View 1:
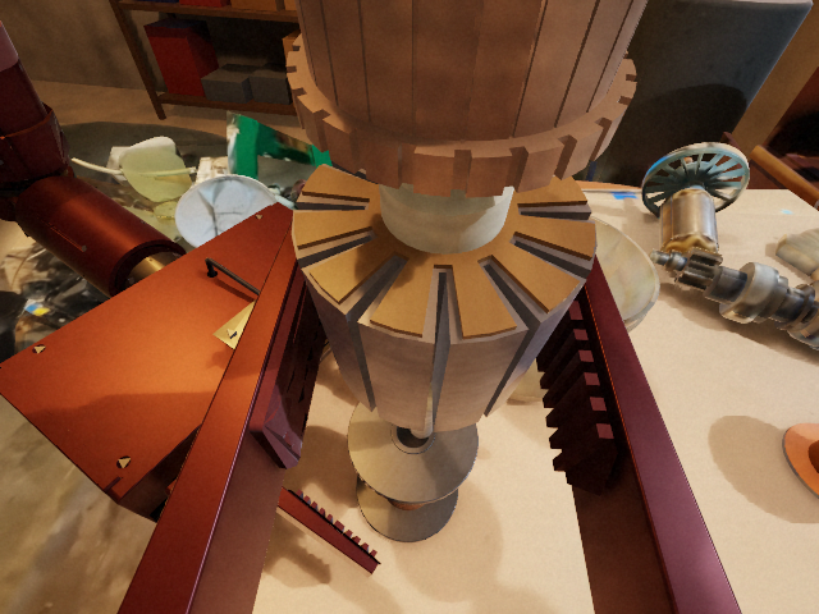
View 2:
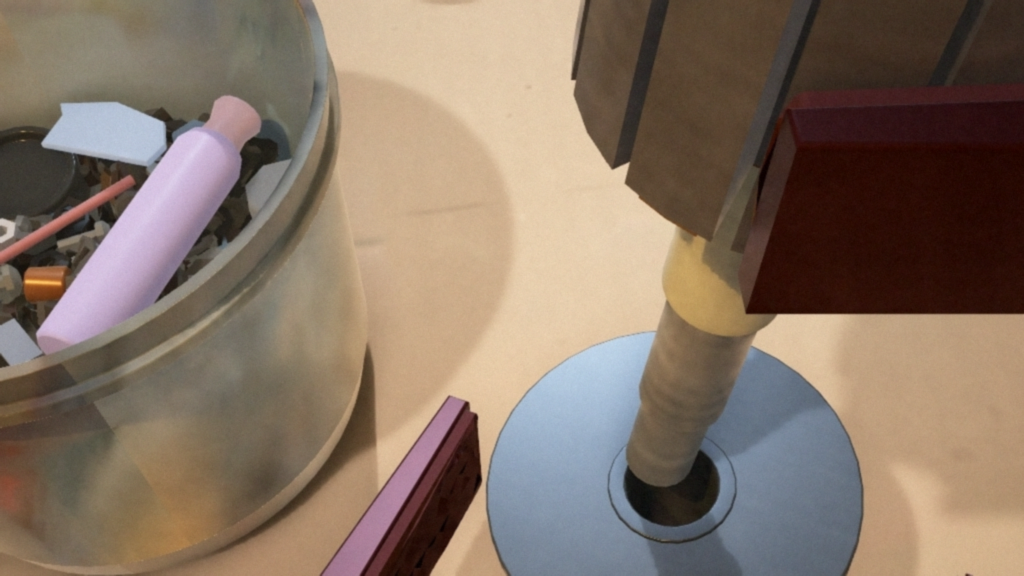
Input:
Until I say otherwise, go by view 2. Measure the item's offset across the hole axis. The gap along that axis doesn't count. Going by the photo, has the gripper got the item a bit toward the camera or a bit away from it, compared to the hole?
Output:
A bit away from the camera, 3.1 mm.
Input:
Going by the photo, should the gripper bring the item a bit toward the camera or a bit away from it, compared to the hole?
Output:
A bit toward the camera, 3.1 mm.
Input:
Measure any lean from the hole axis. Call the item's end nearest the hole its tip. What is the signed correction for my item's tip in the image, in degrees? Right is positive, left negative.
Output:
11°
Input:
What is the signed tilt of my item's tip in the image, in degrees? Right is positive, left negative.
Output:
-11°
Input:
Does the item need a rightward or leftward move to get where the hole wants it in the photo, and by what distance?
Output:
Rightward, 2.0 mm
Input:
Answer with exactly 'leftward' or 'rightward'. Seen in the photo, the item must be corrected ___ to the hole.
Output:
rightward
